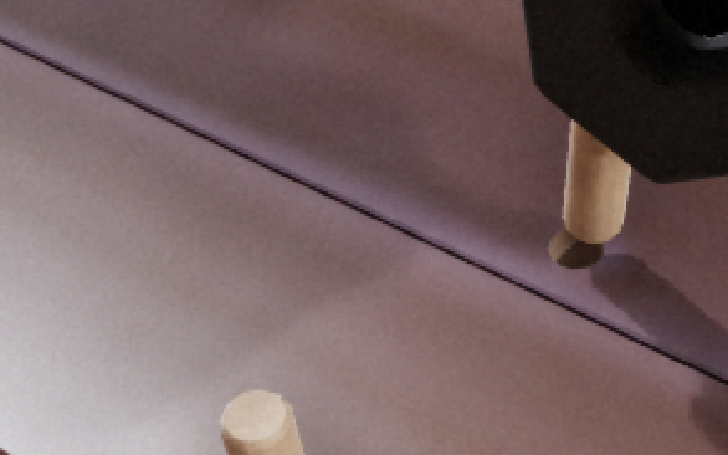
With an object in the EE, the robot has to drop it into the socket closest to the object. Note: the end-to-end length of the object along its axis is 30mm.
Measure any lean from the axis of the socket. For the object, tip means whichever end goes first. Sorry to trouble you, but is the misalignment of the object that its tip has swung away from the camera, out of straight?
Yes
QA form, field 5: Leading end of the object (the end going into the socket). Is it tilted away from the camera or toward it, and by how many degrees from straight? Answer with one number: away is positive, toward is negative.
4°
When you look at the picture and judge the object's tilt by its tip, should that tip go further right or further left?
The tip should go further right.
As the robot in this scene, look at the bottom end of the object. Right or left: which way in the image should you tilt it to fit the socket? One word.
right
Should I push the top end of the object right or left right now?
Left
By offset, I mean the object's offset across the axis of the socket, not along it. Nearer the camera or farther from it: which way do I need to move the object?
Farther from it.
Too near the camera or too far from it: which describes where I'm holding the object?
Too near the camera.
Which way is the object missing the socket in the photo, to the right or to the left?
It's missing it to the right.
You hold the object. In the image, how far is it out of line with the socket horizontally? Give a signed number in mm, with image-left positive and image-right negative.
-1.6 mm
